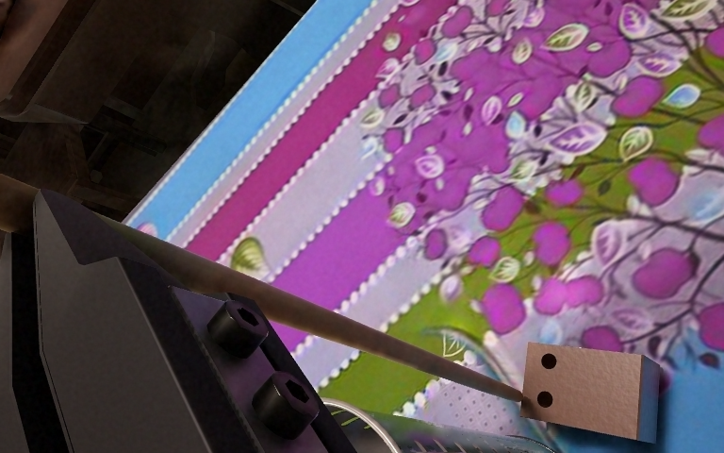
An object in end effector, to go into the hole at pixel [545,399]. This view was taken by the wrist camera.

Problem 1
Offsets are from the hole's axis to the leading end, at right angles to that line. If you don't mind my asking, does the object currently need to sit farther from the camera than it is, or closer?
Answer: closer
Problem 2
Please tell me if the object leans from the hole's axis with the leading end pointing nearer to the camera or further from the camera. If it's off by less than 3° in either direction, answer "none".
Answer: Further
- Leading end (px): (519, 397)
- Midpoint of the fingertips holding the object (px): (30, 200)
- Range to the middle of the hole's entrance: 26.5 cm
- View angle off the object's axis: 19°
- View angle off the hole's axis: 21°
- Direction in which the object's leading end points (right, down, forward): [0.54, 0.35, 0.77]
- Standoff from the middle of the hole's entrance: 3.6 mm
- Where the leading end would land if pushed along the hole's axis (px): (522, 397)
